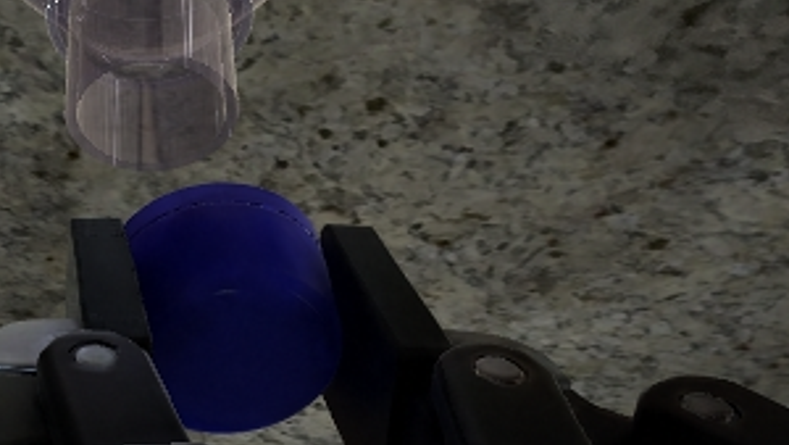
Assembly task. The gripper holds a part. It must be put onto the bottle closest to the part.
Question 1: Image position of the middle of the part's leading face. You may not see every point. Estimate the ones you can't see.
[212, 265]
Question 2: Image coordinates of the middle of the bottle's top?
[150, 115]
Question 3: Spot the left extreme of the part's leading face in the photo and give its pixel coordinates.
[106, 273]
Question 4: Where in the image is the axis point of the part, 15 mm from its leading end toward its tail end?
[227, 342]
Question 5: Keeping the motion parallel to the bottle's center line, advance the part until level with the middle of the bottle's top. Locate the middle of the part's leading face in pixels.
[206, 159]
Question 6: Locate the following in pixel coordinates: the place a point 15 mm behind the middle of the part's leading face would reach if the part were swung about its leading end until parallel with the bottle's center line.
[218, 357]
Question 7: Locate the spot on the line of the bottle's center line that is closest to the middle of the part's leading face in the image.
[153, 222]
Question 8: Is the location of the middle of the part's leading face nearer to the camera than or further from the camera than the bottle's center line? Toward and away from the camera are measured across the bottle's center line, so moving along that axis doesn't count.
Further
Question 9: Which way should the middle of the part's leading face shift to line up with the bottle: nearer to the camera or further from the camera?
Nearer
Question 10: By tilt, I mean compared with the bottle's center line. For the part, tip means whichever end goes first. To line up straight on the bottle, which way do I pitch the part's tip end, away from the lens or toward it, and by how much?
Toward the lens, 12°
